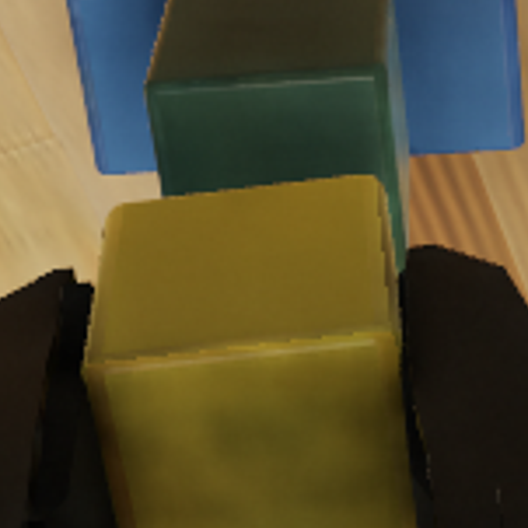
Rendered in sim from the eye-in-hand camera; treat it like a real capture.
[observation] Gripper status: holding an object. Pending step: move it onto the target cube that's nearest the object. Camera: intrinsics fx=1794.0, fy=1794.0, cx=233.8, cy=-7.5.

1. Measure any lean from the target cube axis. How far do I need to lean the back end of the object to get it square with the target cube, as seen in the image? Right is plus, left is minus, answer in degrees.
-4°
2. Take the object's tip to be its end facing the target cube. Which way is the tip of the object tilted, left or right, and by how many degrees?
Left, 4 degrees
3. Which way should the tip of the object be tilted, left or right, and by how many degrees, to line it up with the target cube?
Right, 4 degrees
